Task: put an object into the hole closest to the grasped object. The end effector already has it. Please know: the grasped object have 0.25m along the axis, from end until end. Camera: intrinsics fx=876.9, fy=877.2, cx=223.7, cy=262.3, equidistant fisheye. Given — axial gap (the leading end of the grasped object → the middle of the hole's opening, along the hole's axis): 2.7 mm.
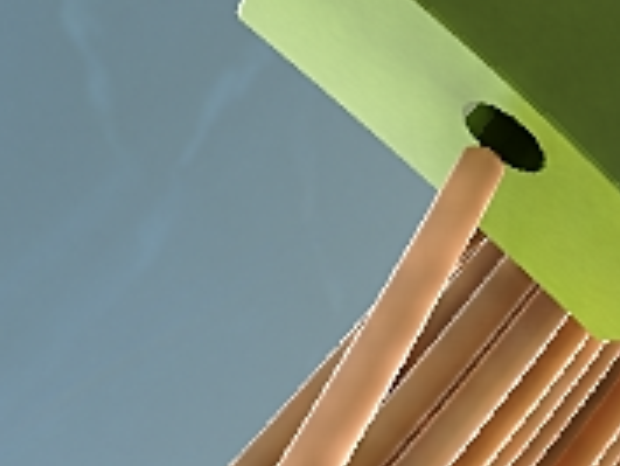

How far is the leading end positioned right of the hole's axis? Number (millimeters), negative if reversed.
0
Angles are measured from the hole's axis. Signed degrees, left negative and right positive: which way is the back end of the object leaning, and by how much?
+9°
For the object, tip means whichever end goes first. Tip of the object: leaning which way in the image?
Left
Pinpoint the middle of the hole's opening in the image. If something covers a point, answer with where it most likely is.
[503, 137]
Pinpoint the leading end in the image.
[486, 154]
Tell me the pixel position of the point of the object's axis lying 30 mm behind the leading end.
[353, 394]
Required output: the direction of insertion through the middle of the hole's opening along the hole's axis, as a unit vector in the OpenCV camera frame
[0.64, -0.75, 0.13]
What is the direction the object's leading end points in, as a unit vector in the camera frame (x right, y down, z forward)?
[0.52, -0.85, 0.13]
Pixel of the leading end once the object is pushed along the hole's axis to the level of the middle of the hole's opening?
[500, 136]
